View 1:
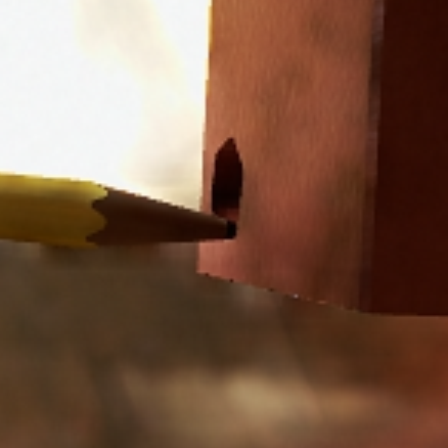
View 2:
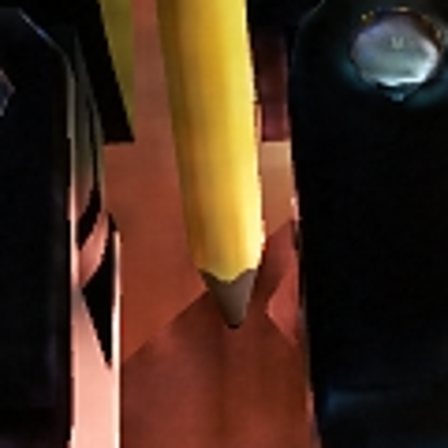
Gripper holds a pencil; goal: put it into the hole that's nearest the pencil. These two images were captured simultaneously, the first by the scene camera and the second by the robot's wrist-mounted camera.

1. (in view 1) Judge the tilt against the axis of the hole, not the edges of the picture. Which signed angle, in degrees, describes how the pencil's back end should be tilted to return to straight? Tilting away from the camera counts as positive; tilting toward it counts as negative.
+2°
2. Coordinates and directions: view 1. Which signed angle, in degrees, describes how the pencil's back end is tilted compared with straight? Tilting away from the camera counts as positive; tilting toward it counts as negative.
-2°
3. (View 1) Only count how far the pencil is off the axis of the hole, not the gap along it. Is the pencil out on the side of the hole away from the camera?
No
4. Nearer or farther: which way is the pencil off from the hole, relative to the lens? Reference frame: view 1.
Nearer
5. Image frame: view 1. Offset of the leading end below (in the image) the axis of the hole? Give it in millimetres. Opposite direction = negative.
4.8
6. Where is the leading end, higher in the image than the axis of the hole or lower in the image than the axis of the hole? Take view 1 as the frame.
Lower
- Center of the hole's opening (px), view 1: [226, 187]
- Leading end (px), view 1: [237, 231]
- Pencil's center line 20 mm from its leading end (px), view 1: [56, 211]
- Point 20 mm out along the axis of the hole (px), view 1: [53, 182]
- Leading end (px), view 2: [234, 323]
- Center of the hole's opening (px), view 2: [324, 305]
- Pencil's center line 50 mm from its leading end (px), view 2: [205, 52]
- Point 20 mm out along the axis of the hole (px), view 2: [315, 194]
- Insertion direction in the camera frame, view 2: [0.12, 0.65, 0.75]
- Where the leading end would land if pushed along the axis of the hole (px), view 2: [234, 329]
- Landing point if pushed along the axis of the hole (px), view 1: [248, 231]
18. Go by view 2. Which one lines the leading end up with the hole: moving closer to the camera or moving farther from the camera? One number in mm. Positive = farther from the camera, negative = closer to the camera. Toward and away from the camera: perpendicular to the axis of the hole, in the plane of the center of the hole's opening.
1.9
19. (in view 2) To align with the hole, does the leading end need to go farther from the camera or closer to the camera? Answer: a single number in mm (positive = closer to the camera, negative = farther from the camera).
-1.9
